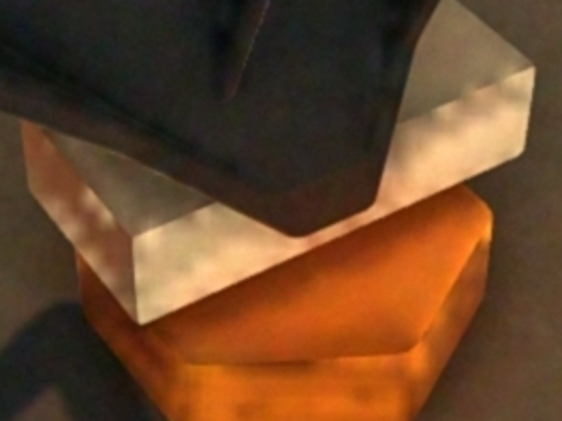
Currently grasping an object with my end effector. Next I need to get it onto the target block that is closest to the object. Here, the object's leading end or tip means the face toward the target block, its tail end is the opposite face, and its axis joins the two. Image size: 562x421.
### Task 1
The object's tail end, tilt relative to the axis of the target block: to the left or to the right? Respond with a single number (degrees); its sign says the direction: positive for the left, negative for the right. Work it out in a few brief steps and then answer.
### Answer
Leading end at (277, 173)
10 mm back along its center line: (278, 113)
If it were straight, that would be at (277, 113)
The difference has a component of 1.2 px to the right
At about 8.04 px/mm, that's 1.2 / 8.04 = 0.1 mm
Its tail end leans asin(0.1 / 10) = 1° that way, so its leading end points to the left
=> -1

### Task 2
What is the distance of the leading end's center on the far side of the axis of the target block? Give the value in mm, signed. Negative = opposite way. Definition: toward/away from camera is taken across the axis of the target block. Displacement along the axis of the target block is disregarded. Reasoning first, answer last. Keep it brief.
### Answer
Leading end at (277, 173), target block at (284, 221)
Gap along the axis ≈ 3.0 mm
Pushed straight on, it lands at (278, 191)
Its miss has a component of 30.5 px further from the camera
Scale that way ≈ 5.28 px/mm
Offset = 30.5 / 5.28 = 5.8 mm
=> 5.8

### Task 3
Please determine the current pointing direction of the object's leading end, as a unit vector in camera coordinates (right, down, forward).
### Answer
[0.02, 0.70, 0.71]
